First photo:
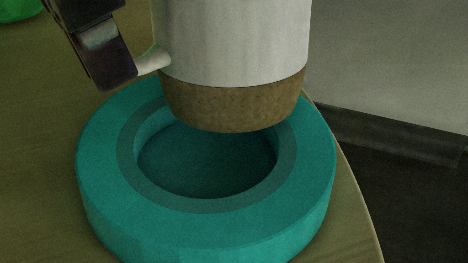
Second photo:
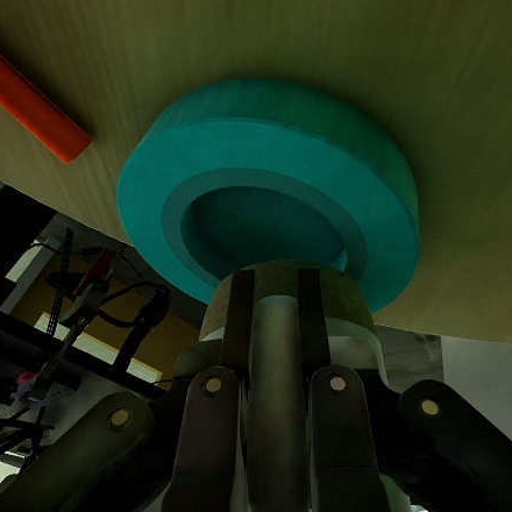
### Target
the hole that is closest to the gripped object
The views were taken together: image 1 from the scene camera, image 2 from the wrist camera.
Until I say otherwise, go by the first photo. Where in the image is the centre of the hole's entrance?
(207,142)

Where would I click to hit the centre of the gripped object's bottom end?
(231,103)

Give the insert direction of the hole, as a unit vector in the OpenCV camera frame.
[-0.03, 0.73, 0.68]

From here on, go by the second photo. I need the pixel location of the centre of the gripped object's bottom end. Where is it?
(286,297)

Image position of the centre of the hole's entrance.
(261,250)

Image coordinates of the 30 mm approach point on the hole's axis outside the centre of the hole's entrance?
(246,300)

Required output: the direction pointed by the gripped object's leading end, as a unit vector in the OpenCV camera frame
[-0.03, -0.80, 0.60]

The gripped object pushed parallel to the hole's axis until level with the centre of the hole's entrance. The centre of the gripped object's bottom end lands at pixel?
(289,281)

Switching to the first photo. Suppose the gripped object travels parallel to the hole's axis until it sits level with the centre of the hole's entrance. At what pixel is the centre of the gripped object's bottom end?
(231,116)

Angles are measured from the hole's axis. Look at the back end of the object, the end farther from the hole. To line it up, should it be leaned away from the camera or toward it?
Toward it

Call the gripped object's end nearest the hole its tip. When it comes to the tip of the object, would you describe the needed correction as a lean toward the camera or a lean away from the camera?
Away

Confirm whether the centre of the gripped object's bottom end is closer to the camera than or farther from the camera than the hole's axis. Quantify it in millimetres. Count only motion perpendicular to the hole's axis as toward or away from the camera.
23.7 mm farther

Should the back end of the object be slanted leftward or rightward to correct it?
It should be slanted rightward.

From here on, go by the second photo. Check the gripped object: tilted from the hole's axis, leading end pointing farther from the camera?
No

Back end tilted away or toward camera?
away

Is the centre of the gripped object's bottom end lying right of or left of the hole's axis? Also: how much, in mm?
18.3 mm right
